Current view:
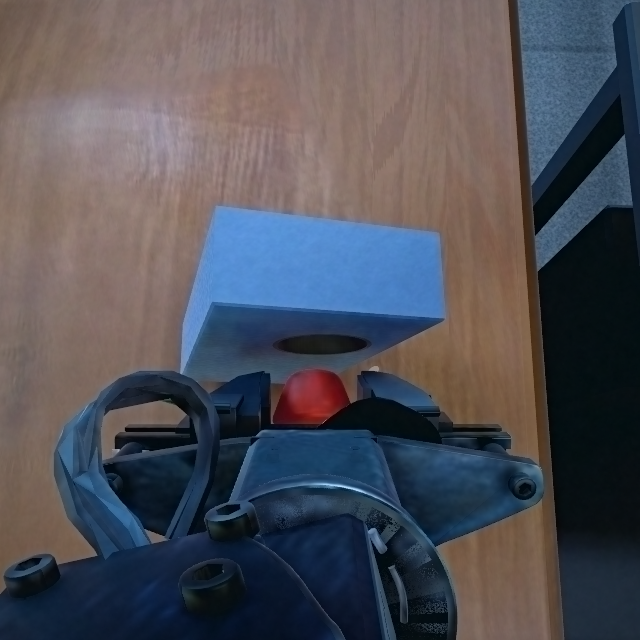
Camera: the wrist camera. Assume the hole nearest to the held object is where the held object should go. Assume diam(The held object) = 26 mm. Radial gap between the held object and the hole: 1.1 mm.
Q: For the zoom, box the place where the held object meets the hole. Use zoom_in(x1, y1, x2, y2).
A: zoom_in(240, 270, 430, 460)
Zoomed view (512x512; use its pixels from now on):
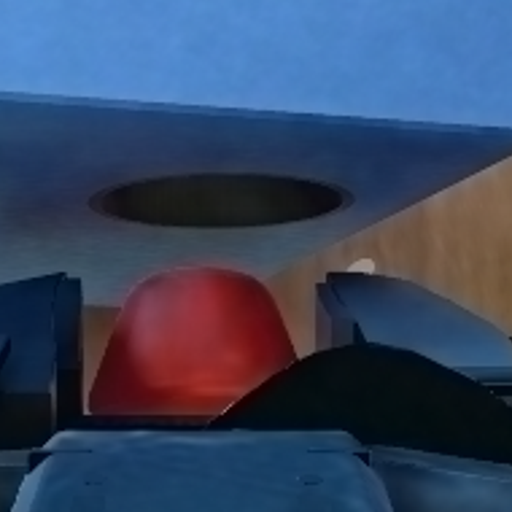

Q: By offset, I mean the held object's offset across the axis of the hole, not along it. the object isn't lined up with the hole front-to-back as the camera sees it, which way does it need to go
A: forward, toward the camera

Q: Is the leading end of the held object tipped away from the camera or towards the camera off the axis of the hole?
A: Away

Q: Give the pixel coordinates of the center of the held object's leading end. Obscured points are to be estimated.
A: [199, 274]

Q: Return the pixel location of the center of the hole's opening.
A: [221, 203]

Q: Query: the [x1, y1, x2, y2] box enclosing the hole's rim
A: [99, 175, 343, 227]

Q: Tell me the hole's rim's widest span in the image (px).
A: 244 px

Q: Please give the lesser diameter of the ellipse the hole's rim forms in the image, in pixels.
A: 53 px

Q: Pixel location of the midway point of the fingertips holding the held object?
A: [201, 360]

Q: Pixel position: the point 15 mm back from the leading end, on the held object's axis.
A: [200, 400]

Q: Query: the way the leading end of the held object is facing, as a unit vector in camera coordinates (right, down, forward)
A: [-0.01, -0.94, 0.34]

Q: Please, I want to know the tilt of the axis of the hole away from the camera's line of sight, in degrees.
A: 78 degrees

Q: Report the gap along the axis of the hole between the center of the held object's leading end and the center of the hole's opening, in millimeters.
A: 6.9 mm

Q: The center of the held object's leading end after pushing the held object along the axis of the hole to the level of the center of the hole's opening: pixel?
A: [199, 217]
